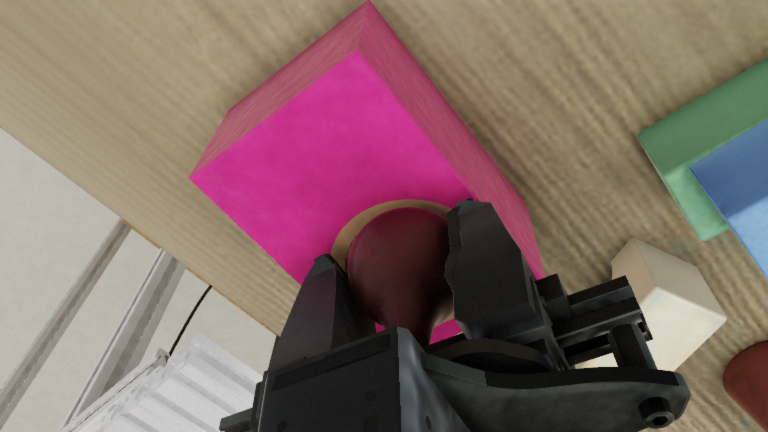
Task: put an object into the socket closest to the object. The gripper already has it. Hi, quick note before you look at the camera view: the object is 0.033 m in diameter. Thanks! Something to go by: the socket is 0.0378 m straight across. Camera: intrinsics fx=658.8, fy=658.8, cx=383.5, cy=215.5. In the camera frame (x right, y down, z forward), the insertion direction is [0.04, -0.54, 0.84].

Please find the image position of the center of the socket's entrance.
(409, 268)

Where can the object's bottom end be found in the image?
(409, 249)

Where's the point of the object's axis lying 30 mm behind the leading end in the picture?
(409, 320)

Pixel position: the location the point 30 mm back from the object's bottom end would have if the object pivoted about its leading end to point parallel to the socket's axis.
(408, 321)

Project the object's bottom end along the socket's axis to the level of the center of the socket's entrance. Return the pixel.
(409, 243)

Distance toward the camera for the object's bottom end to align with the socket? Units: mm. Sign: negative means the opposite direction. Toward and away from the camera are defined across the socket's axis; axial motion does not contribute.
-8.7

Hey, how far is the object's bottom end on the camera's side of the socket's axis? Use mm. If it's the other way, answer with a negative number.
+8.7

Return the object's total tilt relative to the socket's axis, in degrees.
1 deg
